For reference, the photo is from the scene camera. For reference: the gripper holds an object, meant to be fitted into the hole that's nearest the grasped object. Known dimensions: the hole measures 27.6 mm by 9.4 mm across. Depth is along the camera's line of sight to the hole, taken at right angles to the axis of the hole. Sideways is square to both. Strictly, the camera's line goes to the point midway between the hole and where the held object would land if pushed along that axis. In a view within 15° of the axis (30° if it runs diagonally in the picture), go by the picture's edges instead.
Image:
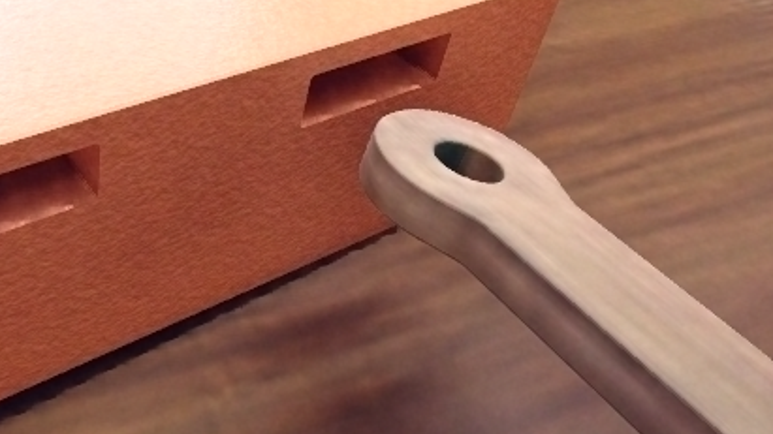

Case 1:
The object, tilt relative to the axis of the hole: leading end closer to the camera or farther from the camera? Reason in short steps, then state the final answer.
If it were straight, the object would be seen about 61° from end-on
It's seen about 56° from end-on
Its tail end leans 61 - 56 = 5° closer to the camera, so its leading end points farther from the camera
Final answer: Farther
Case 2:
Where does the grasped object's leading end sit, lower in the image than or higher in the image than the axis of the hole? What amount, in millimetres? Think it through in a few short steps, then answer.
Leading end at [397, 128], hole at [378, 79]
Gap along the axis ≈ 7.5 mm
Pushed straight in, it lands at [363, 100]
Its miss has a component of 25.9 px down in the image
Scale that way ≈ 6.81 px/mm
Offset = 25.9 / 6.81 = 3.8 mm
Final answer: Lower, 3.8 mm
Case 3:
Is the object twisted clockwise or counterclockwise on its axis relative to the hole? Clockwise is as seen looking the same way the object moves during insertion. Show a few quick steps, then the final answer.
Across its leading end, its midline runs from [389, 148] to [406, 108]
Matched to the hole, that would run from [392, 148] to [402, 108]
So it's rolled about 11° clockwise
Final answer: Clockwise
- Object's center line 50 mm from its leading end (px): [713, 401]
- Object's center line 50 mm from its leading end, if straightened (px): [726, 400]
